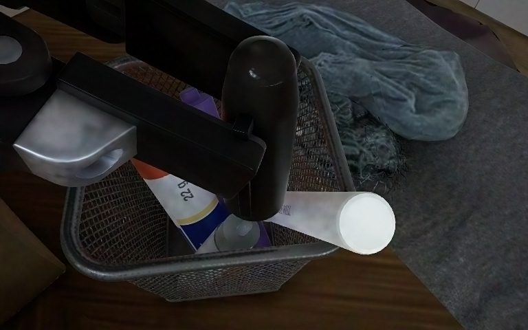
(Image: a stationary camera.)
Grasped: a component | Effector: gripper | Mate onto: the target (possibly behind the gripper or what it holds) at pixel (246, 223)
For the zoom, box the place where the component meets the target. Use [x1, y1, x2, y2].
[200, 150, 300, 250]
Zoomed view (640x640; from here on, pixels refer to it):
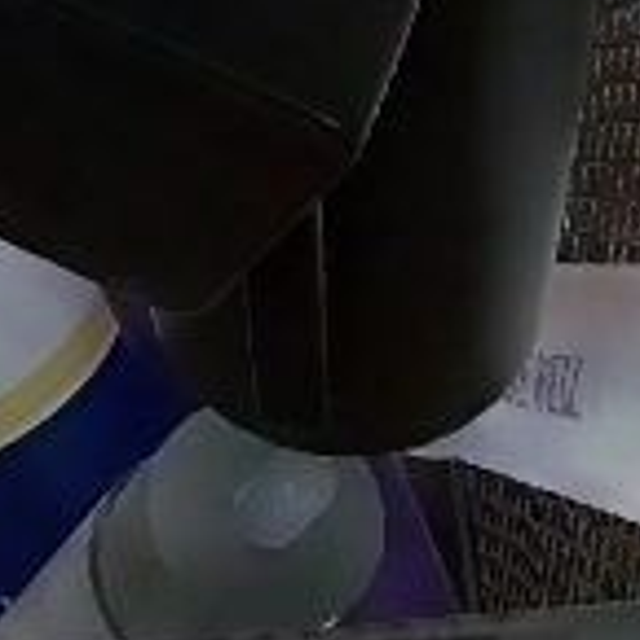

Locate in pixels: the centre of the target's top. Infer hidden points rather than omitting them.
[299, 468]

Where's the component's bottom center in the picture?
[348, 275]

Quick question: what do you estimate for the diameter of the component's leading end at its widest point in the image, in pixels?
401 px

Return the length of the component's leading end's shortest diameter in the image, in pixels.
350 px

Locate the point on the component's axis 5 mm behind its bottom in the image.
[351, 222]

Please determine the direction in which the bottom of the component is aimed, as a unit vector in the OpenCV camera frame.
[-0.05, 0.54, 0.84]

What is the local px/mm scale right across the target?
18.4

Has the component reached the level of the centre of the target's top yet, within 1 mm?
No

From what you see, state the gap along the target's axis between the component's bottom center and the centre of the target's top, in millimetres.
22 mm

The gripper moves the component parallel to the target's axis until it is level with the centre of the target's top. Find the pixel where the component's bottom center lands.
[336, 477]

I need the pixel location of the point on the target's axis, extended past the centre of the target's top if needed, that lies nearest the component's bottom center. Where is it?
[305, 266]

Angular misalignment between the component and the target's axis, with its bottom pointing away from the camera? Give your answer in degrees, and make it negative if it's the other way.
1

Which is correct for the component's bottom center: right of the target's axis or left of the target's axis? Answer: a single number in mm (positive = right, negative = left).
2
